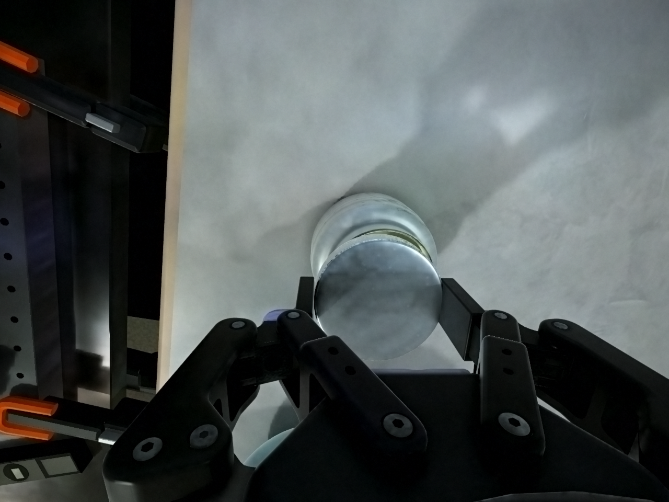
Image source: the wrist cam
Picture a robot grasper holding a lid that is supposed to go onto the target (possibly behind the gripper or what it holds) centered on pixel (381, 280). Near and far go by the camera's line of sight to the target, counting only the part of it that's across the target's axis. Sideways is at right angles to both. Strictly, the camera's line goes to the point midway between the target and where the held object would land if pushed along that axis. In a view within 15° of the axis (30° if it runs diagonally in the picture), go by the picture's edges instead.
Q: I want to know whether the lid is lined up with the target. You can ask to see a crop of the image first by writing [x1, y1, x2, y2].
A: [260, 190, 490, 420]
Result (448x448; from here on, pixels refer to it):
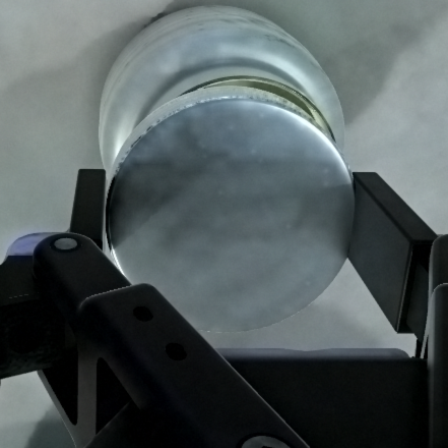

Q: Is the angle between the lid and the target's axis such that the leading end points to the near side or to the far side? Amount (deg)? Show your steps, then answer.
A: If it were straight, the lid would be seen about 27° from end-on
It's seen about 23° from end-on
Its tail end leans 27 - 23 = 4° to the near side, so its leading end points to the far side
So: far side, 4 deg

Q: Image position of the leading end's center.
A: (225, 202)

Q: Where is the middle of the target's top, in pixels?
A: (237, 177)

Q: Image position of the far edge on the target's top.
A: (271, 261)

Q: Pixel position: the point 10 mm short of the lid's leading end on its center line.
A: (230, 217)

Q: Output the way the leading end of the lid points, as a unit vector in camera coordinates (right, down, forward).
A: [-0.02, -0.25, 0.97]

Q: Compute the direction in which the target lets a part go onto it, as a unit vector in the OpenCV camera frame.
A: [-0.04, -0.31, 0.95]

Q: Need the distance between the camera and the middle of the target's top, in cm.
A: 18.6 cm

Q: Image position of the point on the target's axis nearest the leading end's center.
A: (244, 194)

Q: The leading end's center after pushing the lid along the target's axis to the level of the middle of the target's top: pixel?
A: (218, 184)

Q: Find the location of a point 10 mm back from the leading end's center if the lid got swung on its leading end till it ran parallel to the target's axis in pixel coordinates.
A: (231, 219)

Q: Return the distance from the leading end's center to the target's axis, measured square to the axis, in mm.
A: 5.7 mm
